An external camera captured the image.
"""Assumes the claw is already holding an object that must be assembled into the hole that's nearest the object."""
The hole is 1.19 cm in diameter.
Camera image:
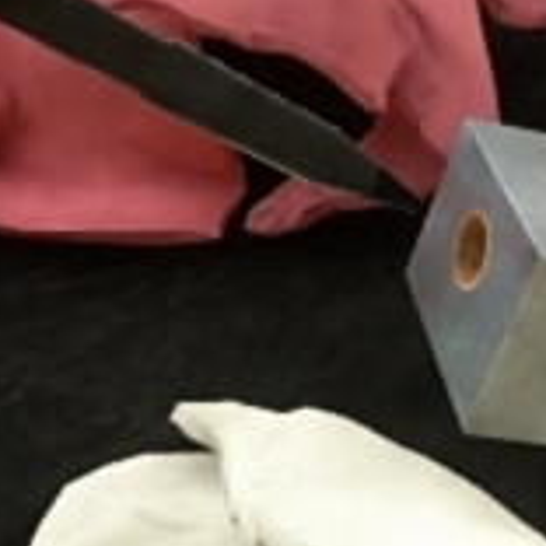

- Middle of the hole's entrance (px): [471, 249]
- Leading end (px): [421, 207]
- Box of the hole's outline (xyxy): [455, 213, 487, 285]
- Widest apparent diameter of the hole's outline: 72 px
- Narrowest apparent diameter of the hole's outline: 29 px
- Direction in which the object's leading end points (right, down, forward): [0.86, 0.45, 0.24]
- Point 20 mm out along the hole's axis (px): [357, 229]
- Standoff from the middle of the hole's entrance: 8.2 mm
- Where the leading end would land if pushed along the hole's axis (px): [466, 215]
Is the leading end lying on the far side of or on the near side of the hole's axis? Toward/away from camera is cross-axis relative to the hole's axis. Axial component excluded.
Far side
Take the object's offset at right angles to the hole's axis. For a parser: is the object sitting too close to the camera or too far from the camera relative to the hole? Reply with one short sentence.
It is too far from the camera.
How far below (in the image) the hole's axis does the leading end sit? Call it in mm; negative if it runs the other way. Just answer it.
-5.4
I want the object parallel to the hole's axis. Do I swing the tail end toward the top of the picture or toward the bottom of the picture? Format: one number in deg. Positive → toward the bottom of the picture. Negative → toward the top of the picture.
17
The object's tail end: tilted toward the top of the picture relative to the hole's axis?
Yes
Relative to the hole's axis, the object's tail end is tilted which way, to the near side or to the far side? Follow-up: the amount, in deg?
0 degrees
